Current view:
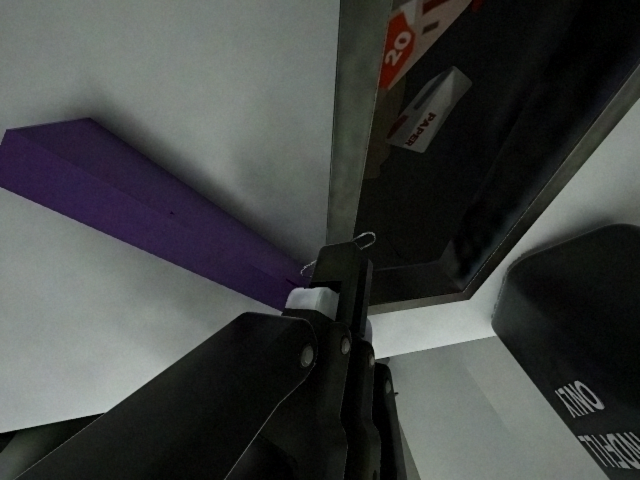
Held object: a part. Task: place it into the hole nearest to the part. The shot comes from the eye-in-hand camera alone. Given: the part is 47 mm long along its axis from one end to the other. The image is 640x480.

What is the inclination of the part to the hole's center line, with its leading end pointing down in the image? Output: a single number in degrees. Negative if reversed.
-6
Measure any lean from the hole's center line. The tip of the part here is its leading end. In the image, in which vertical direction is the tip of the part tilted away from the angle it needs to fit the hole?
Up
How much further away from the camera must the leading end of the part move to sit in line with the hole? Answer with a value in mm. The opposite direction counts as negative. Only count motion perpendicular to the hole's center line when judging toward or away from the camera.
-2
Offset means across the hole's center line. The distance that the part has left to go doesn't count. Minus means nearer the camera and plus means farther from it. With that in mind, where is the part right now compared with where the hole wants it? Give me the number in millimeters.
+2 mm
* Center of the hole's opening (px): [292, 283]
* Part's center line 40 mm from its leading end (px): [363, 242]
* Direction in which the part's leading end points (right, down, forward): [-0.83, 0.49, 0.28]
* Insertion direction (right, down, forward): [-0.76, 0.58, 0.29]
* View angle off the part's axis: 64°
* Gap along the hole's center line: 6 mm
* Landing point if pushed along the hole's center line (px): [294, 281]
